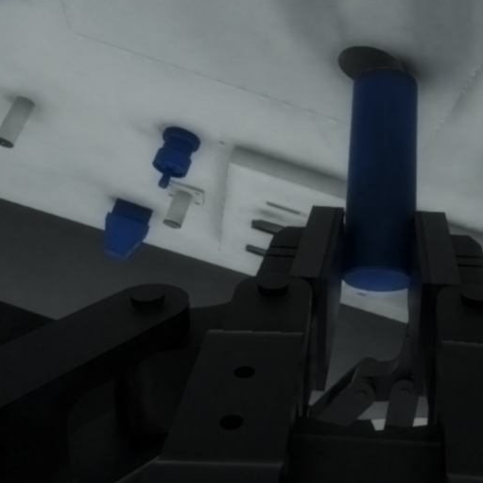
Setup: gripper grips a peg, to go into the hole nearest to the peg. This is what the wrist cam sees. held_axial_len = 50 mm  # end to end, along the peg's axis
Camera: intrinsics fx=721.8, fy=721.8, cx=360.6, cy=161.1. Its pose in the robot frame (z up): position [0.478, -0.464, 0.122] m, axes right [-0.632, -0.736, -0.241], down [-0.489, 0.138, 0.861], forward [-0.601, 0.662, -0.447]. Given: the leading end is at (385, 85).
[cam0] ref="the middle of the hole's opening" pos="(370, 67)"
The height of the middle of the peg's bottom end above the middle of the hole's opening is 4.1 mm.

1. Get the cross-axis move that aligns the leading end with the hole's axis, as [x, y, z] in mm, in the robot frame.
[3.0, 3.7, 0.0]
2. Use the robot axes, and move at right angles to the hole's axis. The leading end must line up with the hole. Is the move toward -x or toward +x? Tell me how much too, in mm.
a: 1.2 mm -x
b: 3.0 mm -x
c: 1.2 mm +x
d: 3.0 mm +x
d
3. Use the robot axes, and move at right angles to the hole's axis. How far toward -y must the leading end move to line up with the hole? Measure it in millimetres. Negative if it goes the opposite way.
-3.7
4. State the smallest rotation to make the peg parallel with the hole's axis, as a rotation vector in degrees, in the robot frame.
[-9, 7, 0]
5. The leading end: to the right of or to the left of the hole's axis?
Right
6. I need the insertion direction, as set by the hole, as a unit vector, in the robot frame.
[0.00, 0.00, -1.00]
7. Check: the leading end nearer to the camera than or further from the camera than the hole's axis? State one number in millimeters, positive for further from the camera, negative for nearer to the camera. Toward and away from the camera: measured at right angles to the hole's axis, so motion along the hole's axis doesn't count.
-0.8
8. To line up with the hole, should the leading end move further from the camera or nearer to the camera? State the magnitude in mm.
Further, 0.8 mm
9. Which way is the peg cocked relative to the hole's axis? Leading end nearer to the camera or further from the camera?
Further
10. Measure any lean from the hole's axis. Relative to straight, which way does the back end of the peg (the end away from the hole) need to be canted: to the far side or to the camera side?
Far side
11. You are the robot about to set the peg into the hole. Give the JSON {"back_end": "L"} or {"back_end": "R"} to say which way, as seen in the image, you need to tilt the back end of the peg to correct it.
{"back_end": "L"}
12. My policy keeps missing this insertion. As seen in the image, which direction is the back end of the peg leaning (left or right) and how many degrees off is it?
Right, 10.9 degrees
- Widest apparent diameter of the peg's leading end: 65 px
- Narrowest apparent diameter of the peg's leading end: 36 px
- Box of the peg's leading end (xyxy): [353, 66, 417, 102]
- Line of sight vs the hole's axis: 56.1°
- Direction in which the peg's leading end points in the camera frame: [0.05, -0.88, 0.46]
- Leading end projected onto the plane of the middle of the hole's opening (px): (389, 71)
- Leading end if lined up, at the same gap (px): (366, 81)
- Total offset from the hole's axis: 4.7 mm
